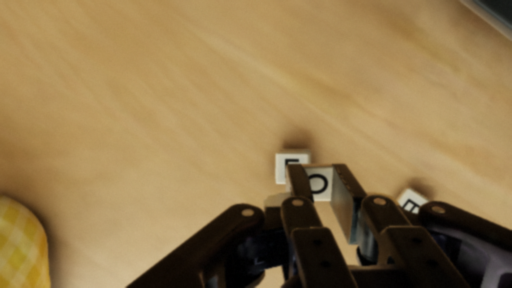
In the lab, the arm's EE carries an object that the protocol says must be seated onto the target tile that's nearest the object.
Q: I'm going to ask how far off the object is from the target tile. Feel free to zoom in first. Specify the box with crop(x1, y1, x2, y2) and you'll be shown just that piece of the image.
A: crop(240, 100, 360, 220)
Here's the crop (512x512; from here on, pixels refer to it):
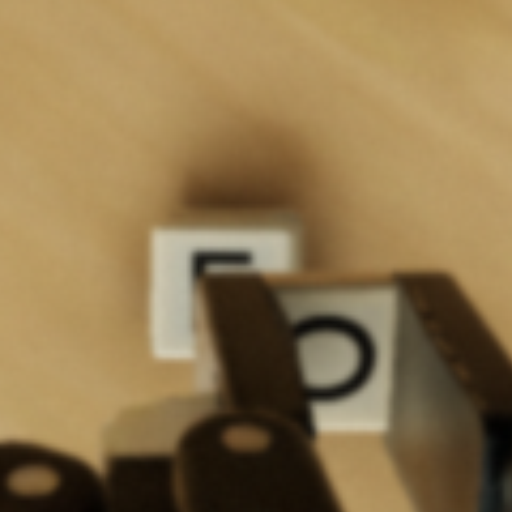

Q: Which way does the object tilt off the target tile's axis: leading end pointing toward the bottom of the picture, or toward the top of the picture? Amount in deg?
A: Hard to tell from this view: somewhere between 13.0 deg up and 15.0 deg down. A closer look or another angle would help.

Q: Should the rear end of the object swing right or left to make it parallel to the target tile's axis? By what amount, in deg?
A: Can't tell exactly from this view: probably between 28.0 deg left and 0.0 deg. I'd look again from closer, or from another side.

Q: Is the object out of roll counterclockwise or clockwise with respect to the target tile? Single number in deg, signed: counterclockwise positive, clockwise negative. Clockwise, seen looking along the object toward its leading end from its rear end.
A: -0.3

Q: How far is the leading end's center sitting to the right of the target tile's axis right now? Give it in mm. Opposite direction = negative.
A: 10.1

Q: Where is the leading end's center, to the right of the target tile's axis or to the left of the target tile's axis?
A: Right

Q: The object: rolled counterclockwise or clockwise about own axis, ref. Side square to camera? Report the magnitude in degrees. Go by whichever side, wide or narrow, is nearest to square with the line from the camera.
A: Clockwise, 24.1 deg
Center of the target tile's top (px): (222, 292)
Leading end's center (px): (317, 344)
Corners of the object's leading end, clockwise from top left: (240, 269), (404, 268), (392, 415), (233, 417)
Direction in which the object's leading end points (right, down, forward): [-0.02, -0.33, 0.94]
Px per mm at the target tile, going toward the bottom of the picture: 7.3

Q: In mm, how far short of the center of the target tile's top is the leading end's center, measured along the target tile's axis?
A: Unclear from nearly end-on: probably 13 to 34 mm. A look from the side would settle it.
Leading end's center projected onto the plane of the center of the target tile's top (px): (299, 290)
